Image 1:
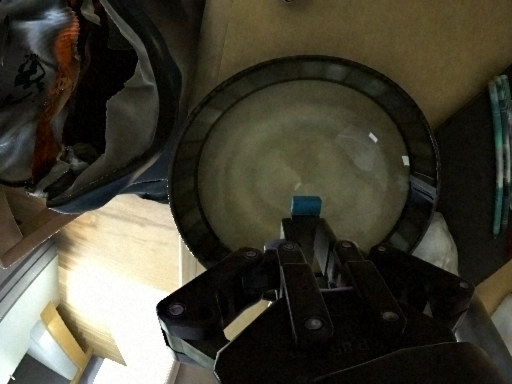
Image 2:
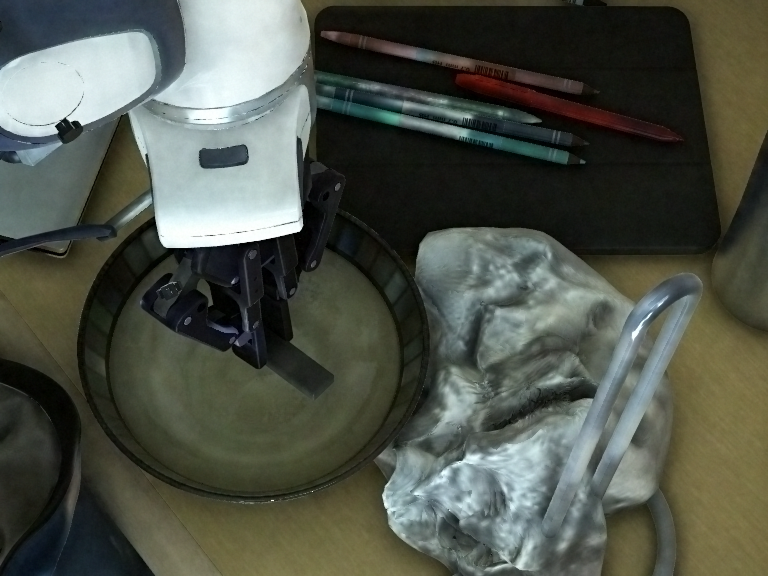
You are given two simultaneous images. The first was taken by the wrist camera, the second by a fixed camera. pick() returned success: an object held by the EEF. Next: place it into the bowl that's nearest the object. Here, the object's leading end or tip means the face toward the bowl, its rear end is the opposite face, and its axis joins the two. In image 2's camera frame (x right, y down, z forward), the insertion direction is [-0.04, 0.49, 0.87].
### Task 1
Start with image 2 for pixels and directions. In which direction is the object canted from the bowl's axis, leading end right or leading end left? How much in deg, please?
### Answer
right, 1°
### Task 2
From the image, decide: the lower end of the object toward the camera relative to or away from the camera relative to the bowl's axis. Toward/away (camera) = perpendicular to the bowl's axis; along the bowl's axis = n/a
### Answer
toward
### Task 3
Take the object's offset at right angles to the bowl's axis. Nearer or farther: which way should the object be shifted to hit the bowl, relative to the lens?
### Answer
Farther
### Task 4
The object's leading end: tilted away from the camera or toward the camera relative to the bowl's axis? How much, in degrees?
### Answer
toward, 7°
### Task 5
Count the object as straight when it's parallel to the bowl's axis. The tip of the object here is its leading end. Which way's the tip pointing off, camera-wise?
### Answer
Toward the camera.
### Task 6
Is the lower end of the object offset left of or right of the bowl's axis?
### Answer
right
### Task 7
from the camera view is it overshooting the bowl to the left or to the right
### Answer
to the right
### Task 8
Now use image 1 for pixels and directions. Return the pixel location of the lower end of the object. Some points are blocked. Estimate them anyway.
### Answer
[301, 243]
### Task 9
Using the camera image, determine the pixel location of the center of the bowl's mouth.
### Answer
[309, 211]
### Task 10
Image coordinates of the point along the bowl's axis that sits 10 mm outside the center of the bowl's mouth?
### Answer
[310, 219]
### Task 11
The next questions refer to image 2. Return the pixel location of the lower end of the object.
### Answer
[276, 356]
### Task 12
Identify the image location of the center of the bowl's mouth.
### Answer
[254, 337]
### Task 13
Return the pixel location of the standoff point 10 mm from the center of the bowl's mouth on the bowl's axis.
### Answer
[254, 328]
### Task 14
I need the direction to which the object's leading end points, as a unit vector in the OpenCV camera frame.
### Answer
[-0.02, 0.58, 0.81]
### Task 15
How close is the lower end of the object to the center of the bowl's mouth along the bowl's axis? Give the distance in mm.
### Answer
8.3 mm
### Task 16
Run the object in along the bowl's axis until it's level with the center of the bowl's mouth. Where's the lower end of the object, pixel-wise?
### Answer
[276, 362]
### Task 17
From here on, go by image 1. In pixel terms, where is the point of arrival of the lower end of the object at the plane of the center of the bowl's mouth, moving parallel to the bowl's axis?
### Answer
[300, 235]
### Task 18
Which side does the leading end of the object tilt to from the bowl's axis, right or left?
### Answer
left
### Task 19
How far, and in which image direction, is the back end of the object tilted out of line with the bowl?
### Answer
5° to the right
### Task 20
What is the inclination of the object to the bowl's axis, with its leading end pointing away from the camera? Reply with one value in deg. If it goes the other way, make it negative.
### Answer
4
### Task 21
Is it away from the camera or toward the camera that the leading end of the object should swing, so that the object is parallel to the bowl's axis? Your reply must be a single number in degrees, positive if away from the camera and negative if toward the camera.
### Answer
-4
